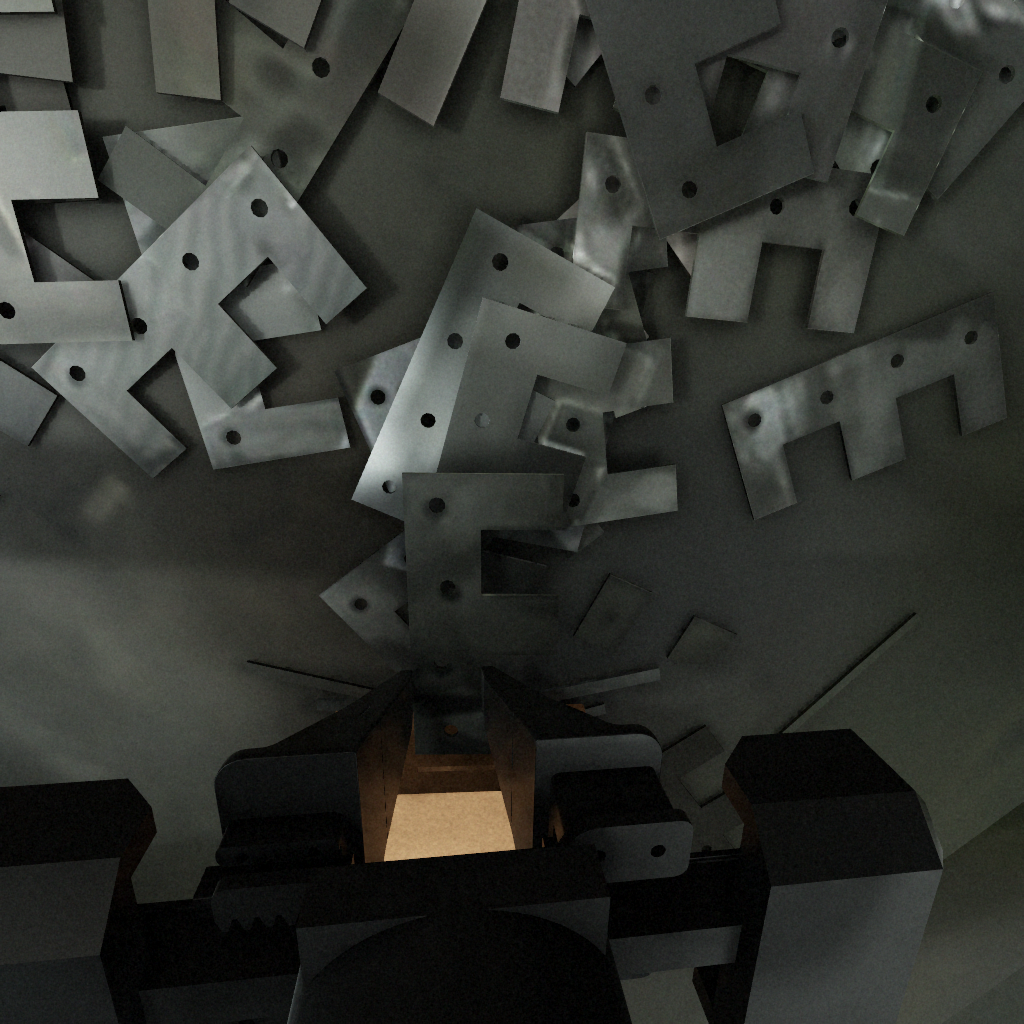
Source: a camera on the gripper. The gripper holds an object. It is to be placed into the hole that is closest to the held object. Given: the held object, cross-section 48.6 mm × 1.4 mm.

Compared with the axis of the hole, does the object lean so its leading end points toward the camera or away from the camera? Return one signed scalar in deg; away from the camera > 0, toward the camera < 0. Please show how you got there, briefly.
If it were straight, the object would be seen about 48° from end-on
It's seen about 49° from end-on
Its back end leans 49 - 48 = 1° away from the camera, so its leading end points toward the camera
Answer: -1
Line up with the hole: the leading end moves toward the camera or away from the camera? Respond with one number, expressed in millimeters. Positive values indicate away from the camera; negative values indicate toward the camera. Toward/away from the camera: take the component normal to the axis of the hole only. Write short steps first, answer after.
Leading end at (484, 753), hole at (484, 767)
Gap along the axis ≈ 11.5 mm
Pushed straight in, it lands at (483, 778)
Its miss has a component of 11.3 px toward the camera
Scale that way ≈ 2.07 px/mm
Offset = 11.3 / 2.07 = 5.5 mm
Answer: 5.5
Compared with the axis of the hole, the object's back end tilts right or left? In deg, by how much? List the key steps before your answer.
Leading end at (484, 753)
50 mm back along its center line: (483, 627)
If it were straight, that would be at (486, 629)
The difference has a component of 2.3 px left
At about 3.05 px/mm, that's 2.3 / 3.05 = 0.8 mm
Its back end leans asin(0.8 / 50) = 1° that way, so its leading end points right
Answer: Left, 1°
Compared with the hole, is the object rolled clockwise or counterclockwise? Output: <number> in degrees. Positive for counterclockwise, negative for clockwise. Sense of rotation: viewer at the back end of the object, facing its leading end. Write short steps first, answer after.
Across its leading end, its midline runs from (415, 753) to (552, 752)
Matched to the hole, that would run from (415, 755) to (552, 750)
So it's rolled about 3° clockwise
Answer: -3
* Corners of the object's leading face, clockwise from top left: (415, 751), (552, 751), (552, 754), (415, 754)
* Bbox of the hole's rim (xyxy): [417, 763, 551, 772]
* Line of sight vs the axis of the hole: 47°
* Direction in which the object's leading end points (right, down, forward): [-0.01, 0.95, 0.30]
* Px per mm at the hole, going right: 2.7
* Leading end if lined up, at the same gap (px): (485, 742)
